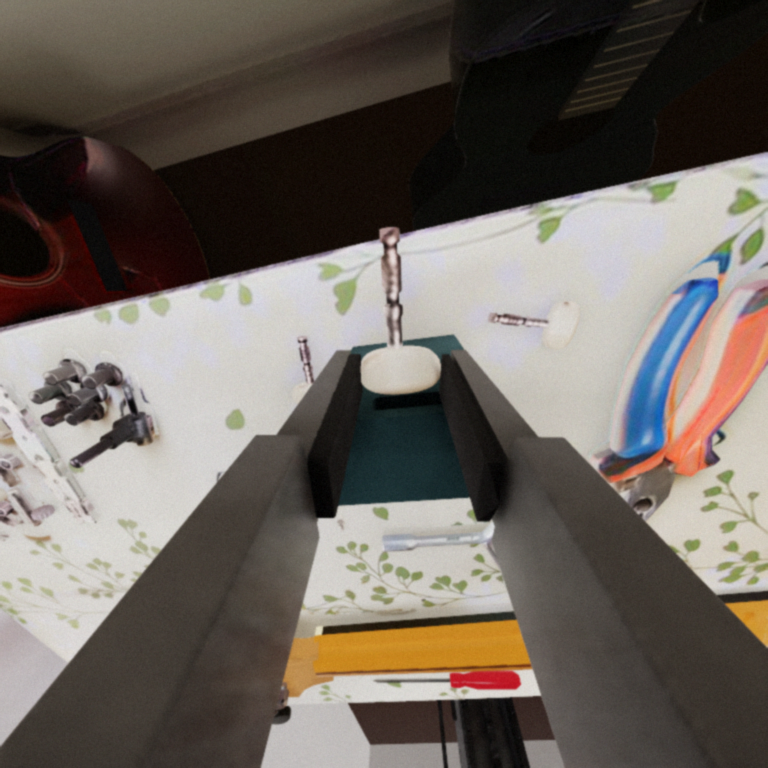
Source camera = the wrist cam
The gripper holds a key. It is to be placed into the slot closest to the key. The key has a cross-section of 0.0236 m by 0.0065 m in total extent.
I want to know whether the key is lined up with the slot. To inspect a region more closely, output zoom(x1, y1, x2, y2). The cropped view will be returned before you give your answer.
zoom(230, 220, 530, 520)
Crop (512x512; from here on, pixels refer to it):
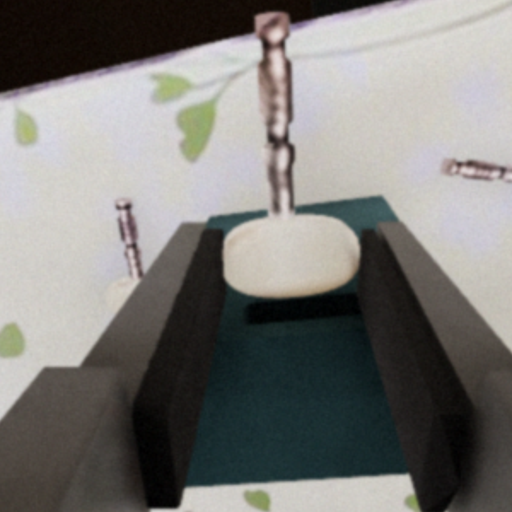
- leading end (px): (292, 293)
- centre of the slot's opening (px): (314, 307)
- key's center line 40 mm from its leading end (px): (279, 44)
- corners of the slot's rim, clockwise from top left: (245, 303), (384, 289), (392, 311), (240, 326)
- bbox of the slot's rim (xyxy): [240, 289, 392, 326]
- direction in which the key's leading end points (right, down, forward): [0.07, 0.95, 0.31]
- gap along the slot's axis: 3 mm
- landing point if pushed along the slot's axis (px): (294, 307)
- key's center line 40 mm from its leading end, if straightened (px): (260, 44)

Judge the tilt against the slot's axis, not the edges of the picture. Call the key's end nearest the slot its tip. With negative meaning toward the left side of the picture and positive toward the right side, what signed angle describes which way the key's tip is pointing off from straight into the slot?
-4°

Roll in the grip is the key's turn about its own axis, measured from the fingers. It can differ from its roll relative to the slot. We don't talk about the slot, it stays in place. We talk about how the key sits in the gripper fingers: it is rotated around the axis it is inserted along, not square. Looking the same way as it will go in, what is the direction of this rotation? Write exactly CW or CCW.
CCW

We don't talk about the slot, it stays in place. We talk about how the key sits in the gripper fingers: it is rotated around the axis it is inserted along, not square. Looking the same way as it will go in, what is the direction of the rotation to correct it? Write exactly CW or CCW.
CW

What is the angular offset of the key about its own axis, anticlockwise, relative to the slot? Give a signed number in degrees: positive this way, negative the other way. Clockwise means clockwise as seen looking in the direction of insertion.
8

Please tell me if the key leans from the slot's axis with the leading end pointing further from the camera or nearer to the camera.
nearer
